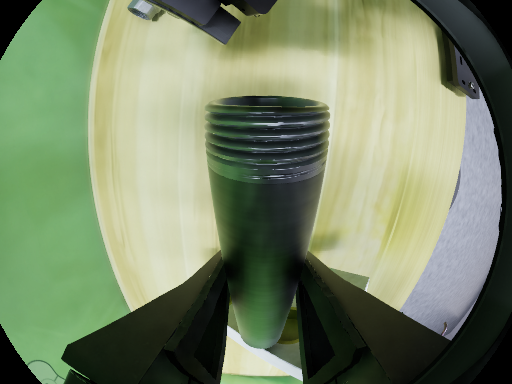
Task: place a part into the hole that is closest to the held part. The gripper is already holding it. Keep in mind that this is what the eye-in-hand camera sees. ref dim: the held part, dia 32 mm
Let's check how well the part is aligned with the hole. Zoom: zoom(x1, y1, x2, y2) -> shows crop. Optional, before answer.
zoom(160, 144, 400, 384)
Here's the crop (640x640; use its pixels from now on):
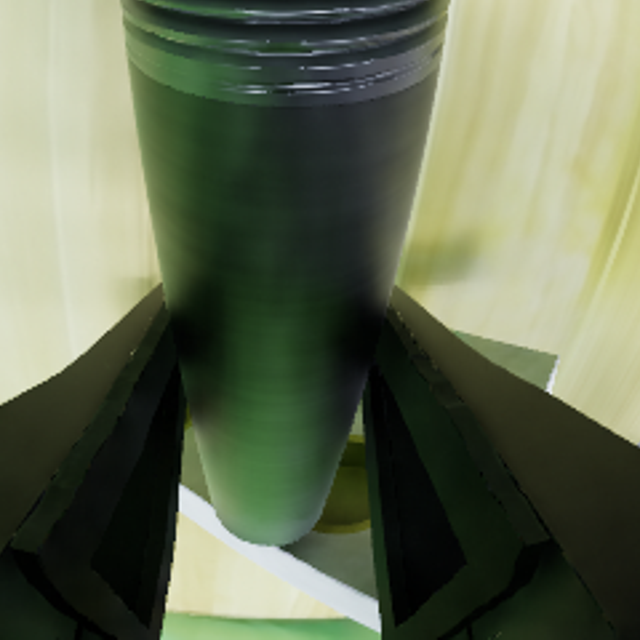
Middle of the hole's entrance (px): (342, 481)
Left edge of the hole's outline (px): (288, 490)
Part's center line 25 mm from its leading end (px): (269, 466)
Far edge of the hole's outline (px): (333, 442)
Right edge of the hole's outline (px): (395, 470)
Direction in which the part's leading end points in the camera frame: [0.00, 0.85, 0.53]
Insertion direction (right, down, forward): [0.14, 0.95, 0.29]
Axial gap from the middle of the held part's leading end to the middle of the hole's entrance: 6 mm
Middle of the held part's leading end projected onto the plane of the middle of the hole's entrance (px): (271, 506)
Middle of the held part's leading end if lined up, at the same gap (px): (341, 470)

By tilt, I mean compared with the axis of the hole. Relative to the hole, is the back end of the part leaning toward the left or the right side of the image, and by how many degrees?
Toward the right side, 7 degrees

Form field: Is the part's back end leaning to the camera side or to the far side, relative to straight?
The back end leans 16° to the camera side.

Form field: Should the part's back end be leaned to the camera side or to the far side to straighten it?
The back end should be leaned 16° to the far side.

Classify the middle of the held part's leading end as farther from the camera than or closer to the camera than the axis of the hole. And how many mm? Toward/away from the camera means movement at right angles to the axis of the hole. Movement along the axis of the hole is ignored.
5 mm closer

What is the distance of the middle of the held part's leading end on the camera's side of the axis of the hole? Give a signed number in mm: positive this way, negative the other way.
5
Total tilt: 17°
